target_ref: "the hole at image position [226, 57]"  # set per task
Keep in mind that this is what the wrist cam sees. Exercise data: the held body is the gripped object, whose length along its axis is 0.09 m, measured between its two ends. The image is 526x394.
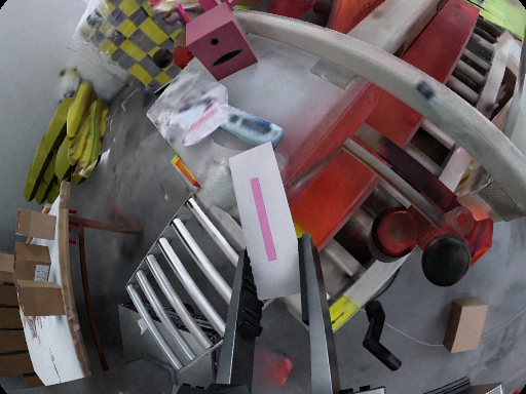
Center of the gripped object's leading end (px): (248, 149)
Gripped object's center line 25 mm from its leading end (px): (257, 185)
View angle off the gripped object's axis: 60.7°
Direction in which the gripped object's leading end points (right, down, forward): [-0.22, -0.93, 0.29]
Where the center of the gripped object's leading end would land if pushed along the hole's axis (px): (224, 50)
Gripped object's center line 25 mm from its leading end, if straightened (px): (257, 185)
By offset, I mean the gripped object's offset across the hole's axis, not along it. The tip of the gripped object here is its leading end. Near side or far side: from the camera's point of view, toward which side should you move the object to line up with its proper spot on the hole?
Far side
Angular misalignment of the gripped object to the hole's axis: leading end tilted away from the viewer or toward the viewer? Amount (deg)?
Toward, 1.0°
